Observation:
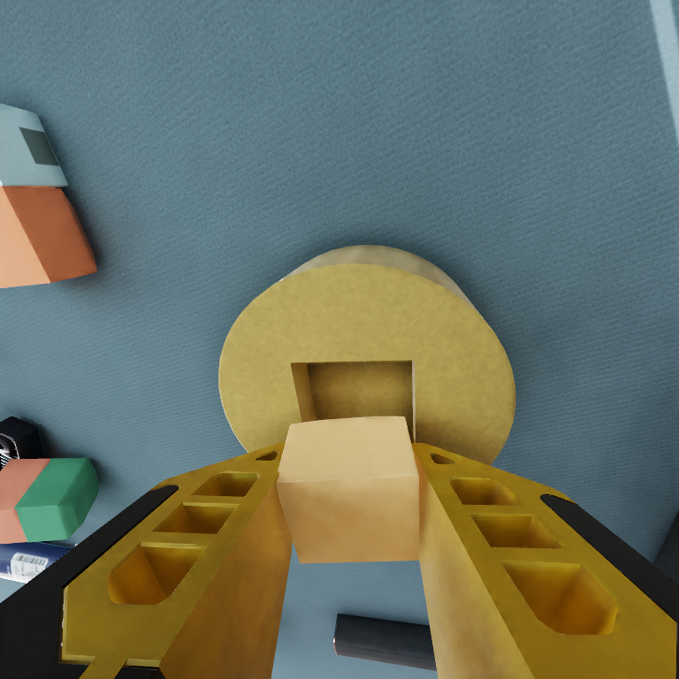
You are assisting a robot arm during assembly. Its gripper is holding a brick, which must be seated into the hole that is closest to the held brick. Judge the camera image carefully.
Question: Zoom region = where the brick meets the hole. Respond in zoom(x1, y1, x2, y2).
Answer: zoom(200, 310, 500, 610)
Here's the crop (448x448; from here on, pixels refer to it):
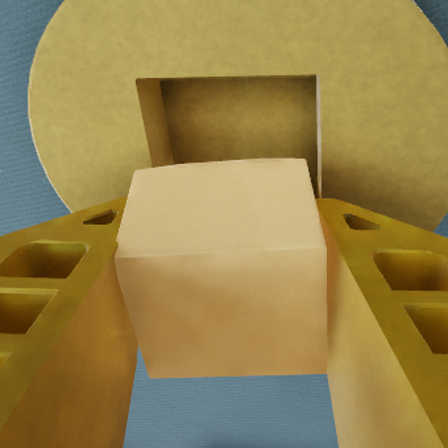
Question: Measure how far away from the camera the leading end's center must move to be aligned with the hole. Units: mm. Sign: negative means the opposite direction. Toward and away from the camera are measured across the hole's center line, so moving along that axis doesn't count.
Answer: -10.0
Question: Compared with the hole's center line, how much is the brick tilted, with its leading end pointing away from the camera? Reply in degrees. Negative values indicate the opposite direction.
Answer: -1
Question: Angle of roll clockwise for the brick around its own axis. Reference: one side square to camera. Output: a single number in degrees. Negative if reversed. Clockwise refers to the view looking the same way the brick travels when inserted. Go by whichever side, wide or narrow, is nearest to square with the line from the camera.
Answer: -6
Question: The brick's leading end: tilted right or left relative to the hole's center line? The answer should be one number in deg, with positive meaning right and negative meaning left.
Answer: -7
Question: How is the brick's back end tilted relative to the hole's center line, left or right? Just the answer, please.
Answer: Right
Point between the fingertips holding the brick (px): (227, 216)
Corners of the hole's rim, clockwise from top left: (134, 78), (320, 74), (321, 221), (161, 215)
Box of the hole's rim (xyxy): [134, 74, 321, 221]
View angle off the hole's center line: 39°
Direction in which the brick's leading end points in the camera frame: [0.04, -0.44, 0.90]
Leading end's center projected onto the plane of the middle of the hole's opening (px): (230, 189)
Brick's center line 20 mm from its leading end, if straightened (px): (213, 293)
